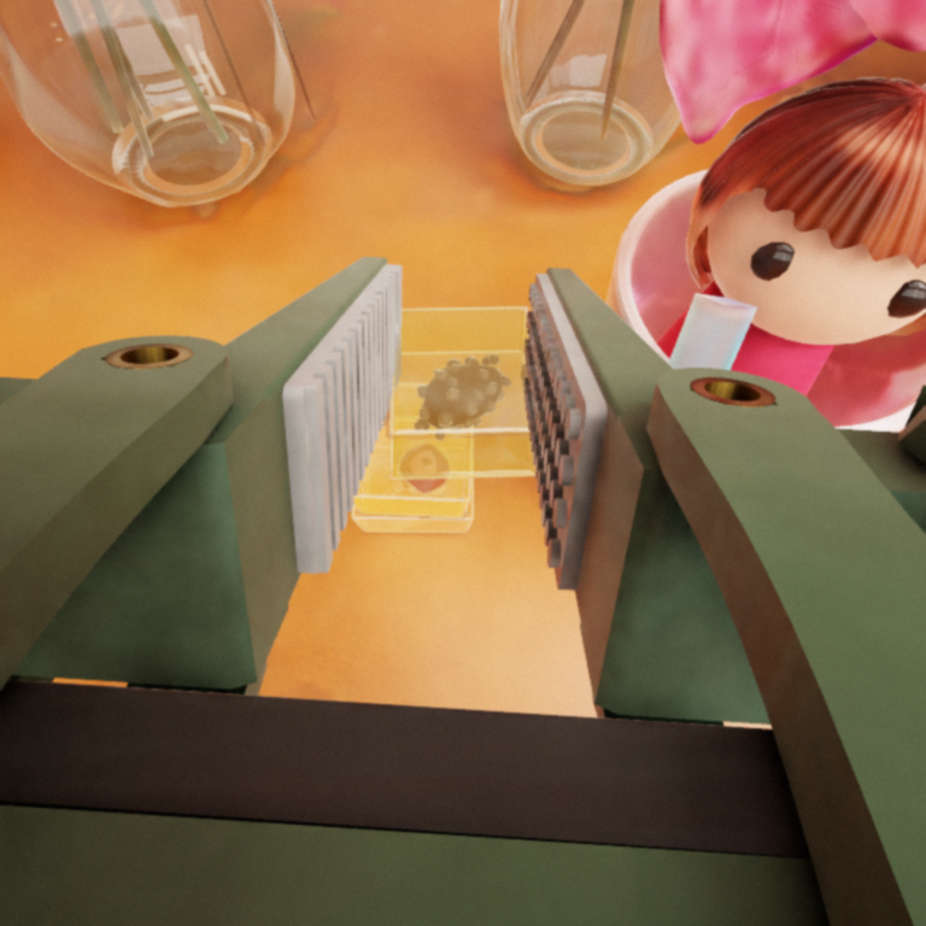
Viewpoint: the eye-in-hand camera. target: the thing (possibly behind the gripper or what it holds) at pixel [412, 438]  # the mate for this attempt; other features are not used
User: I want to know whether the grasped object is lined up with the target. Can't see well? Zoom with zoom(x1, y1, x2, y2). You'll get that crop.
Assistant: zoom(250, 300, 680, 730)
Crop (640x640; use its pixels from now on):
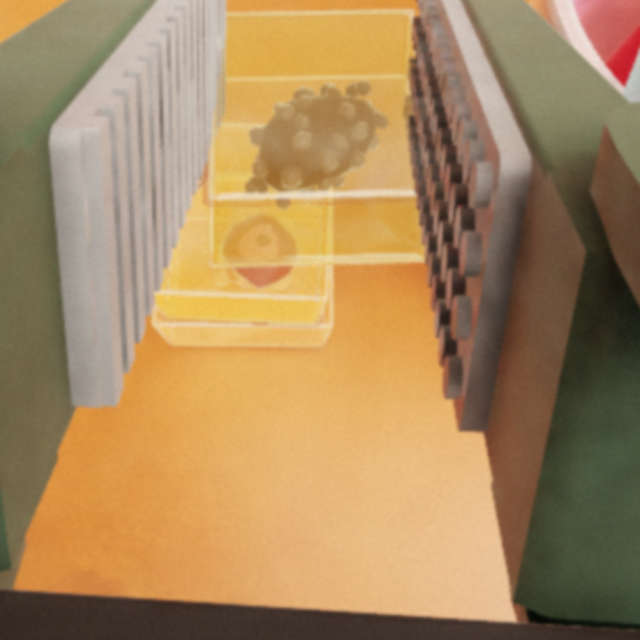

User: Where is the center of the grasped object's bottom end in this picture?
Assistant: (314, 166)

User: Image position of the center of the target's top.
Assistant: (241, 205)

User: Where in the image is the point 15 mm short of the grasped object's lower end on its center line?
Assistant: (317, 100)

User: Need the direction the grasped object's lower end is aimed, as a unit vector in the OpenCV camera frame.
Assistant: [-0.02, 0.48, 0.88]

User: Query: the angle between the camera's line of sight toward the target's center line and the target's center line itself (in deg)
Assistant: 27°

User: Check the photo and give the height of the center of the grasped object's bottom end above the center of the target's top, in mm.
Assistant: 21.2 mm

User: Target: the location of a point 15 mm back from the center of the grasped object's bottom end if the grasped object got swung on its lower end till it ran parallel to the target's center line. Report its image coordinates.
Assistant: (316, 108)

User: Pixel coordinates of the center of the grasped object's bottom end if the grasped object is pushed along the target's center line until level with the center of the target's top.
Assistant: (312, 230)

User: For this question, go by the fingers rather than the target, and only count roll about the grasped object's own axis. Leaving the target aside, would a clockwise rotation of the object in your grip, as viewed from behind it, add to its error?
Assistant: No

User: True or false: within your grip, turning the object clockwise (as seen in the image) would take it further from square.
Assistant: False

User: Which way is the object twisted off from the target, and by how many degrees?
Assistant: Counterclockwise, 4°

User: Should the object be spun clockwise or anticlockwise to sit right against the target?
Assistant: clockwise

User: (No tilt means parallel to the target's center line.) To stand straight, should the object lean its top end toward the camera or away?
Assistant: toward

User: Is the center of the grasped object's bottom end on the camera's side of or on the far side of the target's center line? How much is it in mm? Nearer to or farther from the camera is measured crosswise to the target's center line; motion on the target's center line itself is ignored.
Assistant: camera's side, 5.1 mm

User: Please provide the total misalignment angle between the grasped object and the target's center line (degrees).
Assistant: 4°

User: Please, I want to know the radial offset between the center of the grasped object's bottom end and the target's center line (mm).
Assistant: 12.4 mm
